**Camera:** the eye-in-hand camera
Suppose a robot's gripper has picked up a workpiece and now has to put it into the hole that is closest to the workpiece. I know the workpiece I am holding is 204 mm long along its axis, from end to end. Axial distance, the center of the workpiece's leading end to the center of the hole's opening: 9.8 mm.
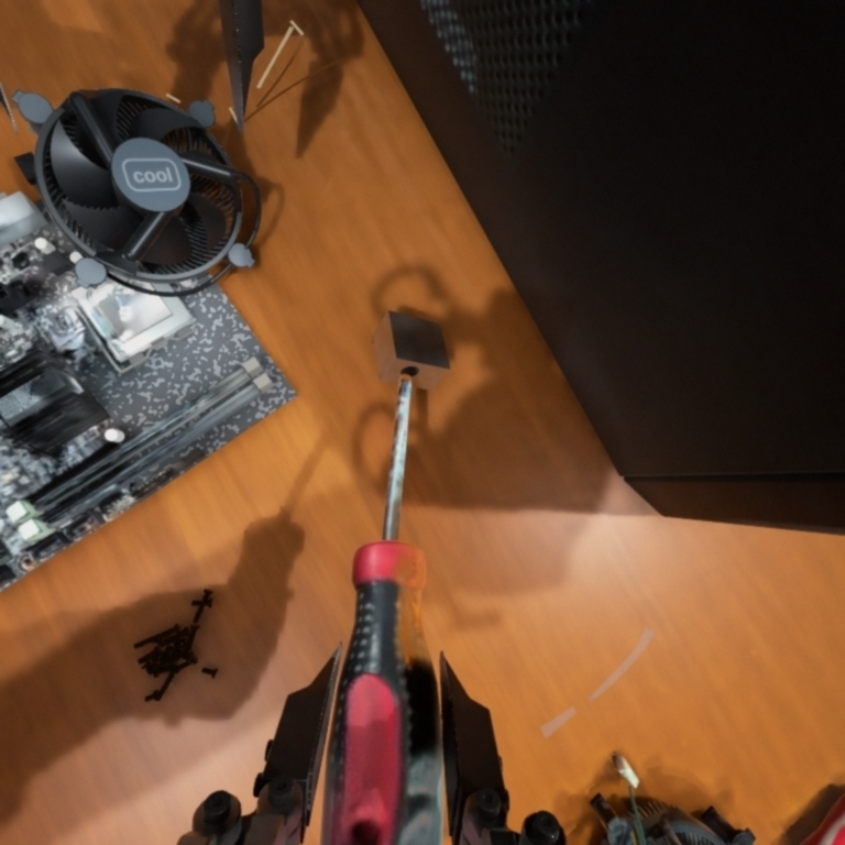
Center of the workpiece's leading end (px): [405, 377]
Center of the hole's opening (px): [409, 371]
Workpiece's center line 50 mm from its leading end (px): [402, 458]
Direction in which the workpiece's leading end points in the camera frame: [0.01, -0.82, 0.57]
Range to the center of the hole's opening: 27.1 cm
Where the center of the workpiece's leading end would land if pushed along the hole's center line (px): [402, 362]
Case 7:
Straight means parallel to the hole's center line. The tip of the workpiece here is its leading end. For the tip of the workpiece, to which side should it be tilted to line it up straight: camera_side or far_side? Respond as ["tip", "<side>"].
["tip", "camera_side"]
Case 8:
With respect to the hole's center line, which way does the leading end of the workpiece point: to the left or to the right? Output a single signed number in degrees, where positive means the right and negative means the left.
9
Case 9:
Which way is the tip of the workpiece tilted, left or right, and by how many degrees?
Right, 9 degrees
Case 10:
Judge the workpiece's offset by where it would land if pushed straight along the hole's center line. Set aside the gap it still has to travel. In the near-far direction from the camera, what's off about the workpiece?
It's too near the camera.
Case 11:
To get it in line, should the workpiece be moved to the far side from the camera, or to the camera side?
To the far side from the camera, 9.6 mm.
